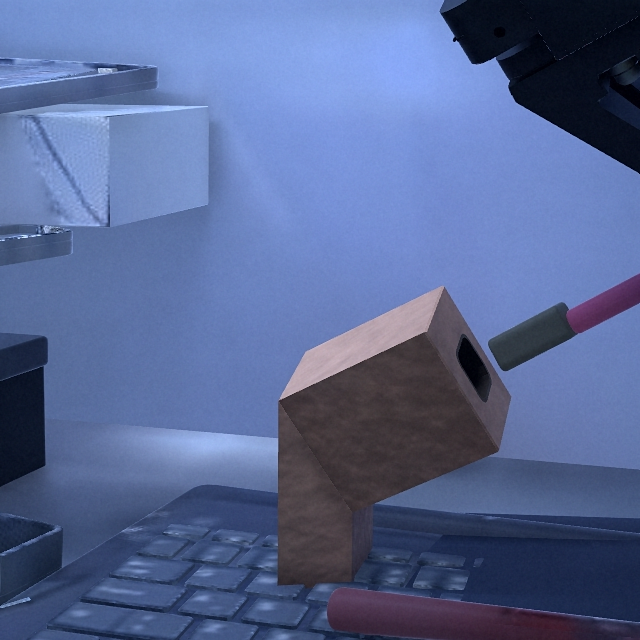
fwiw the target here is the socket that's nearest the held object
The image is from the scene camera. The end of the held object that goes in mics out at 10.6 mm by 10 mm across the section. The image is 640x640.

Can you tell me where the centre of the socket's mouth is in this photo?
[474, 367]
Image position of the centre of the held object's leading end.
[499, 354]
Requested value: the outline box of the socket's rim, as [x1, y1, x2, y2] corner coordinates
[456, 333, 491, 402]
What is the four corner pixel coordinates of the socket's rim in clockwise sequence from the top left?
[464, 333], [491, 376], [484, 402], [456, 357]
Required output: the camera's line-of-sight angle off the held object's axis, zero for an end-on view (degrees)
68°
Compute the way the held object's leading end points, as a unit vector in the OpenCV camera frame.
[-0.76, 0.44, 0.47]
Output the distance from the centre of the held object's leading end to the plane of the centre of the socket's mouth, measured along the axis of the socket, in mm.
8 mm
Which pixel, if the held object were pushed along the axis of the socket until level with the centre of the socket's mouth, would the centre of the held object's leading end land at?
[474, 365]
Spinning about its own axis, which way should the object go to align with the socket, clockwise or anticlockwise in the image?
It should go anticlockwise.
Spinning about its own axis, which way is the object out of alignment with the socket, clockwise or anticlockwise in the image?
It's out clockwise.
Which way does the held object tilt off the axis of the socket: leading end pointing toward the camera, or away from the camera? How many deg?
Away, 5°
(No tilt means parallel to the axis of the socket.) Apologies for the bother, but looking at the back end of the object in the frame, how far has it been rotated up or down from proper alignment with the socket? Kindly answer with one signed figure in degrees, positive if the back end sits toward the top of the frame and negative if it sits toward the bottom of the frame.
+3°
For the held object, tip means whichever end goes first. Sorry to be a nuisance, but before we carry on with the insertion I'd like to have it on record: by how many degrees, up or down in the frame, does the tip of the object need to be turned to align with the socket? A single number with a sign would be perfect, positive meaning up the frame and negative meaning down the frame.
+3°
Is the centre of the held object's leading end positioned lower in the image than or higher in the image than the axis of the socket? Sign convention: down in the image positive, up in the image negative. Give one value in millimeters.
0
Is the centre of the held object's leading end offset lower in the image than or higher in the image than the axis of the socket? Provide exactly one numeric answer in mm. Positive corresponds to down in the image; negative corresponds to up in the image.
0
